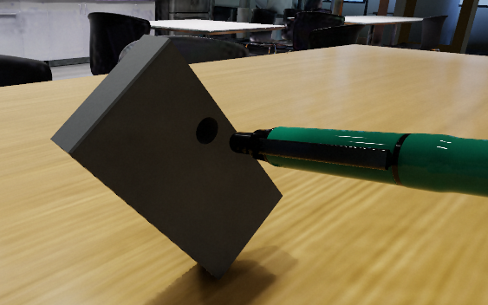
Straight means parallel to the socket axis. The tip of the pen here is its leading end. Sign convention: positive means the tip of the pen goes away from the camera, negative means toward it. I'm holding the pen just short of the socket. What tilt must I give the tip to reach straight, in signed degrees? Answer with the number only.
-5

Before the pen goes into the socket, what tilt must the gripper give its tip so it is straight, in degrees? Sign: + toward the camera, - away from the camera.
+5°

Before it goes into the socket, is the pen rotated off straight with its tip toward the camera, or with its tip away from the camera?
It's rotated with its tip away from the camera.

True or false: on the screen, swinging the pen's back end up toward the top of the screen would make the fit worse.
True

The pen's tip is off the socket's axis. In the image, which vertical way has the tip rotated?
Down

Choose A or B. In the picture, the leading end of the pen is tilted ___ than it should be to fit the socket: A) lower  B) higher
A
